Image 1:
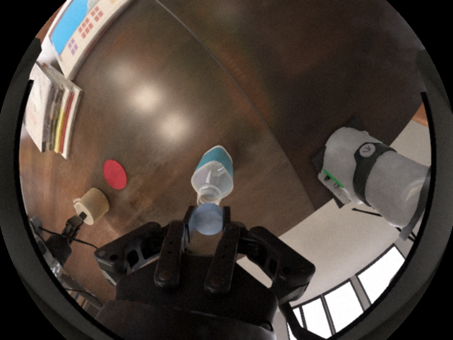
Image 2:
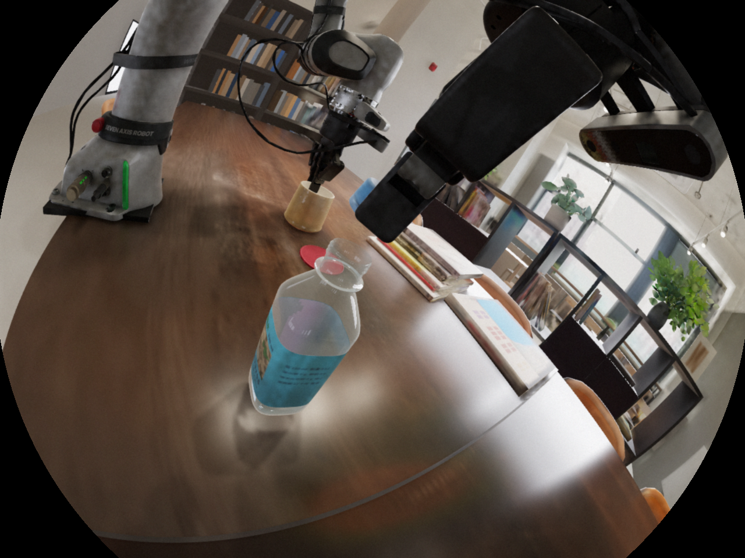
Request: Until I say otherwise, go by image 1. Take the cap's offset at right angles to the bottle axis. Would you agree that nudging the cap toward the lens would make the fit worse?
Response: Yes

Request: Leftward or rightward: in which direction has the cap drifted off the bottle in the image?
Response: Rightward

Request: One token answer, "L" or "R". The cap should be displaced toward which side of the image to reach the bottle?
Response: L

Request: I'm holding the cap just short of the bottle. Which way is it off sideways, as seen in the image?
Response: Right.

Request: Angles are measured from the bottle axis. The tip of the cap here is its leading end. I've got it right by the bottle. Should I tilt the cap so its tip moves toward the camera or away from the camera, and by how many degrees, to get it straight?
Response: Tip toward the camera, 12°

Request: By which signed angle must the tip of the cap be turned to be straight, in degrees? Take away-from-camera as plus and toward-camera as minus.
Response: -12°

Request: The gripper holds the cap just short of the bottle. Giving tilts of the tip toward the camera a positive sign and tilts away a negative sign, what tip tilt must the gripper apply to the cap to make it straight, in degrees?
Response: +12°
